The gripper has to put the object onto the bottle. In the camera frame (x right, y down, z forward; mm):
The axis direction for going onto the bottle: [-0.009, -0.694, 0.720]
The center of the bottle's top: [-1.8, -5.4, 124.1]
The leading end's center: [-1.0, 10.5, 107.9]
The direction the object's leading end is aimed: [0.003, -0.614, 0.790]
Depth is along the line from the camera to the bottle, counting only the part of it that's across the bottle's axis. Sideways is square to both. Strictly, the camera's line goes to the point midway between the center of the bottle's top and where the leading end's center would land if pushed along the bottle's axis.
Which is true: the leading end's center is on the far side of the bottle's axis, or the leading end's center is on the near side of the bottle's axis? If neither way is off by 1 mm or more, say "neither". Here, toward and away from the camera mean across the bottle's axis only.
neither
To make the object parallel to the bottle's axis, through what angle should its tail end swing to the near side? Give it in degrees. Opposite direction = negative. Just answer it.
-6
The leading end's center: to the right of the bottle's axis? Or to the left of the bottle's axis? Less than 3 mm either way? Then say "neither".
neither
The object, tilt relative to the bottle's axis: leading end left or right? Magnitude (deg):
1° right
